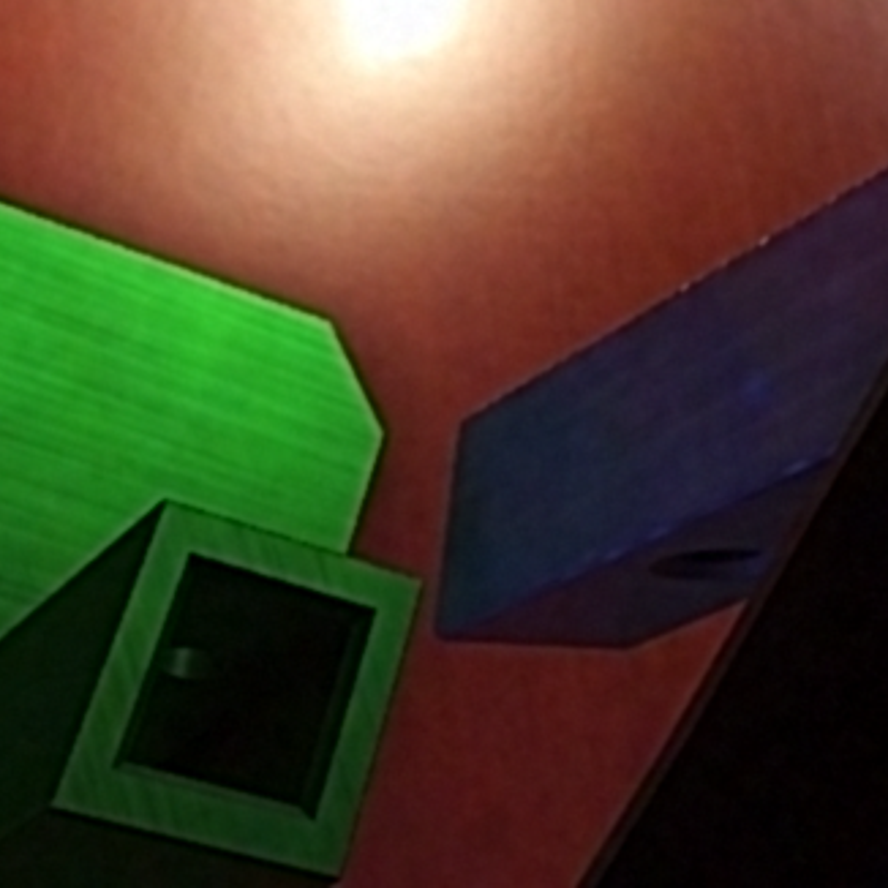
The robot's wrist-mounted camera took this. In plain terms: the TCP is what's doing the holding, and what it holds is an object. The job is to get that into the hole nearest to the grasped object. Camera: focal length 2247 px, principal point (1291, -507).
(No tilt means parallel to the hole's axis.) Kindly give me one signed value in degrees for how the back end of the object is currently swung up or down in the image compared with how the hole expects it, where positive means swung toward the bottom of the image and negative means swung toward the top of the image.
+7°

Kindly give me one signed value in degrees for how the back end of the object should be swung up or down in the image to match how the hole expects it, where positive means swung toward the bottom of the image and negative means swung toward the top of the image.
-7°

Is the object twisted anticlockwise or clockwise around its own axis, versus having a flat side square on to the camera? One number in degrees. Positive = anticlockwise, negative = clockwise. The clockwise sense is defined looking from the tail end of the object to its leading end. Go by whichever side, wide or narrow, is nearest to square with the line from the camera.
-28

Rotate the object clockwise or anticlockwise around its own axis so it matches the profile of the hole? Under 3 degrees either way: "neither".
clockwise

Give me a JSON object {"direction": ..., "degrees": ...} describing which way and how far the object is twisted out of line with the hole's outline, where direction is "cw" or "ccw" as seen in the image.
{"direction": "ccw", "degrees": 12}

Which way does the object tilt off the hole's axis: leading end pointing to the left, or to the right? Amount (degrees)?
0 degrees

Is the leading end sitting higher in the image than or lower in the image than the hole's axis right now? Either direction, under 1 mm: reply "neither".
lower

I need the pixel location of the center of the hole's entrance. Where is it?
(250, 685)

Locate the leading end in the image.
(526, 543)

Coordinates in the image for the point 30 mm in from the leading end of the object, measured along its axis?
(748, 431)

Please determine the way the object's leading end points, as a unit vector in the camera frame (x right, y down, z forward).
[-0.65, 0.50, 0.57]

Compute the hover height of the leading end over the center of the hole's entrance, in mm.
49.3 mm

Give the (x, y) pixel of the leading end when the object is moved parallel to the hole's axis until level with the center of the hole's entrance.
(222, 756)

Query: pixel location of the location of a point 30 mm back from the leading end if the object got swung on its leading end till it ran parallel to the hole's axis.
(761, 378)

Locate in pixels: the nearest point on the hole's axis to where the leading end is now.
(550, 467)
